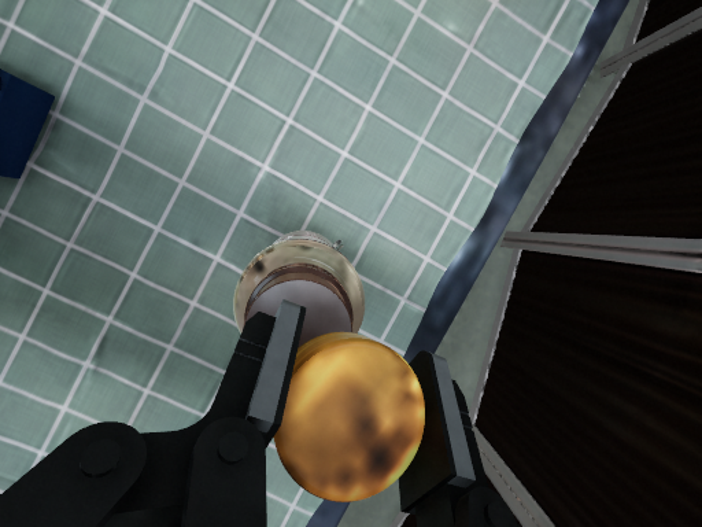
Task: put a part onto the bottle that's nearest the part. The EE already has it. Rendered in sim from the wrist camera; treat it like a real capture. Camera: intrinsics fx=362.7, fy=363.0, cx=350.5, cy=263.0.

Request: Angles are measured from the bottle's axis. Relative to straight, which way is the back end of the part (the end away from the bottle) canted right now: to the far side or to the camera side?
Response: Camera side
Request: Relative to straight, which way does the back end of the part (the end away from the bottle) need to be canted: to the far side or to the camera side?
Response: Far side
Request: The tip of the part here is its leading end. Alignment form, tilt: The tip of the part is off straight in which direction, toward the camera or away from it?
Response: The tip is off straight by 11° away from the camera.
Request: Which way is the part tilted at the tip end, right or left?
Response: Left
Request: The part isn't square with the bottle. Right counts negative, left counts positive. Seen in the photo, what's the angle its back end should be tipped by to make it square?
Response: 10°
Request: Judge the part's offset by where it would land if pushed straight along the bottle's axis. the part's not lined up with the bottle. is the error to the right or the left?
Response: to the right
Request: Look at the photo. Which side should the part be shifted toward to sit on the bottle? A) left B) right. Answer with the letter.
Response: A
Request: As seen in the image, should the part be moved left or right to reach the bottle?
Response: Left
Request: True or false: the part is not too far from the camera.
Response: False
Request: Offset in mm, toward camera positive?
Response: -17.0 mm
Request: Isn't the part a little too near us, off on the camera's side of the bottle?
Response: No
